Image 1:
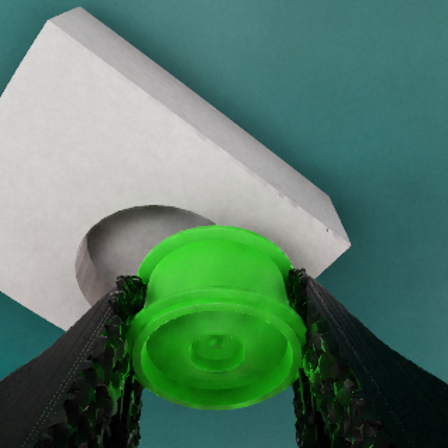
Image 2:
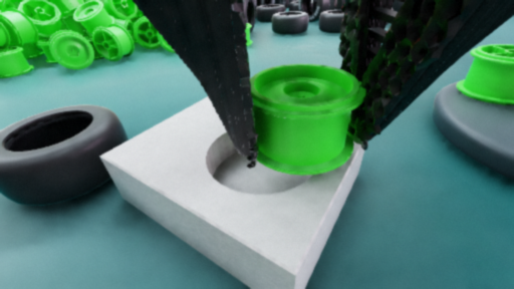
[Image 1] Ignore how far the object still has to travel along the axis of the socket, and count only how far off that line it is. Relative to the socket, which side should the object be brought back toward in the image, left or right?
Left
